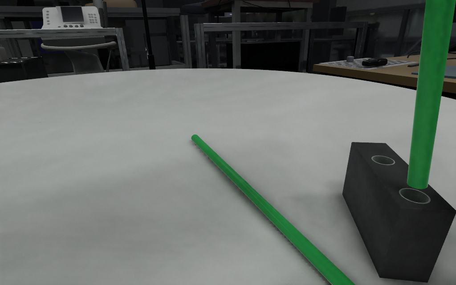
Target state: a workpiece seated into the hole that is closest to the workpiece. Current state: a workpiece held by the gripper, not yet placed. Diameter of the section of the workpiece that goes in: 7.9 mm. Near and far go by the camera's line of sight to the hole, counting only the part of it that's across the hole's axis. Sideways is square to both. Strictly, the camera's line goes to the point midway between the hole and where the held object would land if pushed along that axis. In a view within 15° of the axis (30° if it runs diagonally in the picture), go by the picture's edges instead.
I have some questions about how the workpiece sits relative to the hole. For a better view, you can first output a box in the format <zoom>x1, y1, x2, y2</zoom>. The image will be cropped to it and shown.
<zoom>346, 130, 456, 240</zoom>
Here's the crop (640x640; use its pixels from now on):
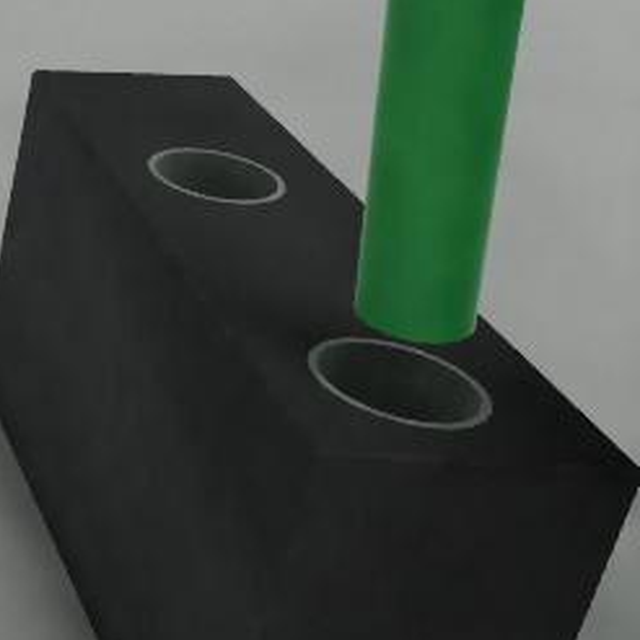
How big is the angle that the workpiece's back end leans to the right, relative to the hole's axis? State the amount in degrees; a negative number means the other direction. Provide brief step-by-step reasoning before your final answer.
Leading end at [413, 315]
20 mm back along its center line: [445, 77]
If it were straight, that would be at [488, 78]
The difference has a component of 41.3 px to the left
At about 17.39 px/mm, that's 41.3 / 17.39 = 2.4 mm
Its back end leans asin(2.4 / 20) = 7° that way, so its leading end points to the right
So: -7
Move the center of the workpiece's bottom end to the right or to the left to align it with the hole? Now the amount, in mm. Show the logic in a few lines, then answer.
Leading end at [413, 315], hole at [398, 381]
Gap along the axis ≈ 6.0 mm
Pushed straight in, it lands at [393, 380]
Its miss has a component of 5.2 px to the left
Scale that way ≈ 15.93 px/mm
Offset = 5.2 / 15.93 = 0.3 mm
So: Right, 0.3 mm
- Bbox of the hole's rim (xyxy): [316, 342, 482, 423]
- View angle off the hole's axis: 61 degrees
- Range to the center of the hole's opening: 14.6 cm
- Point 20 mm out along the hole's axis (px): [470, 154]
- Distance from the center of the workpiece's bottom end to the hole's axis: 0.3 mm
